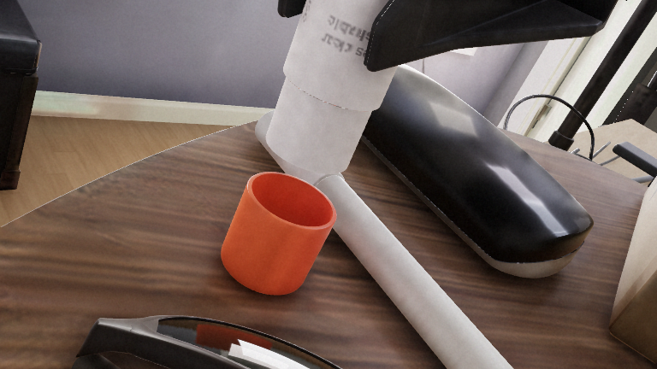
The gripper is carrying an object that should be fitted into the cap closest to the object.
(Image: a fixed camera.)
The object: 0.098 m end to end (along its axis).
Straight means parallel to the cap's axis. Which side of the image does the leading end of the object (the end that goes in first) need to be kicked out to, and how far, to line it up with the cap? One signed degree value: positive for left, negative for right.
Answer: 3°

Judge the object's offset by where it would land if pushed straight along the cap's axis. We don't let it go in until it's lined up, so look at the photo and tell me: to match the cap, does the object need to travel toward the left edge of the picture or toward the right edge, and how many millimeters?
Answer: Toward the right edge, 2.0 mm

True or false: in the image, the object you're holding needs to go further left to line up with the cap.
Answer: False

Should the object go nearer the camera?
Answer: Yes
